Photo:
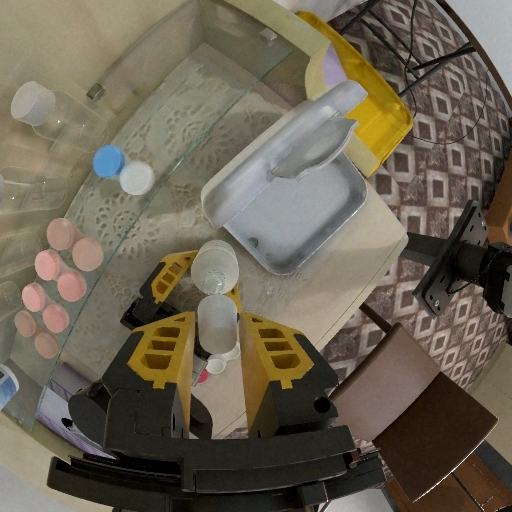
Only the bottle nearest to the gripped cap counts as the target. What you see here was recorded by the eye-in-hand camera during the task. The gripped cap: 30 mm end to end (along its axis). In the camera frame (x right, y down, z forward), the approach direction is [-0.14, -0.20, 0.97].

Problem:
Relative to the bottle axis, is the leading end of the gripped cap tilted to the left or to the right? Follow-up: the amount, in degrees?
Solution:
1 degree left
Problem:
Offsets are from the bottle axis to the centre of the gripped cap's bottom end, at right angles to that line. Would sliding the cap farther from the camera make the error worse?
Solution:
Yes
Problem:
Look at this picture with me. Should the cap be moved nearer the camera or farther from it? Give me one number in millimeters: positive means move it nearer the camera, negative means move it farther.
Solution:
+4.5 mm
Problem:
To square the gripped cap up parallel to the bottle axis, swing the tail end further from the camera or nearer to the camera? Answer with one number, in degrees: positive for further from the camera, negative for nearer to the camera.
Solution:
-9
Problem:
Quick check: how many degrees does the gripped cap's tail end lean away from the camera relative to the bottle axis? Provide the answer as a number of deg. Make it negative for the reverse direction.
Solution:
+9
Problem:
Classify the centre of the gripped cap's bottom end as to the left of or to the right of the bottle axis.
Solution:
Right
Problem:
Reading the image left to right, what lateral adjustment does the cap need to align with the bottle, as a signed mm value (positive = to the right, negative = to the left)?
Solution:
-3.7 mm
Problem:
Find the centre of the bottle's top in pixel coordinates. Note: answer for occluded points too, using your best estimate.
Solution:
x=212, y=290
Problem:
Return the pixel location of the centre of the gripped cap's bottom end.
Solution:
x=217, y=310
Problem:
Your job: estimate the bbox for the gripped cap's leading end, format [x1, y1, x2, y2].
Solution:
[197, 293, 237, 326]
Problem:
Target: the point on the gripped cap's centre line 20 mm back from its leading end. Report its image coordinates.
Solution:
x=217, y=330
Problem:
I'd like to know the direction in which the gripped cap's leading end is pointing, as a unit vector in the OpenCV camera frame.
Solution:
[-0.15, -0.35, 0.92]
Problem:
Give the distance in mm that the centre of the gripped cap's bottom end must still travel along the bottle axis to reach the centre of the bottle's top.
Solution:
26.8 mm
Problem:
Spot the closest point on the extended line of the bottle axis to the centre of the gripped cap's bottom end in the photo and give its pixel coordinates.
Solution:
x=211, y=304
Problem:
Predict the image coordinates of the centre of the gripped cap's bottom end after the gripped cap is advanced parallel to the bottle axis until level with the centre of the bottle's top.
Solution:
x=217, y=296
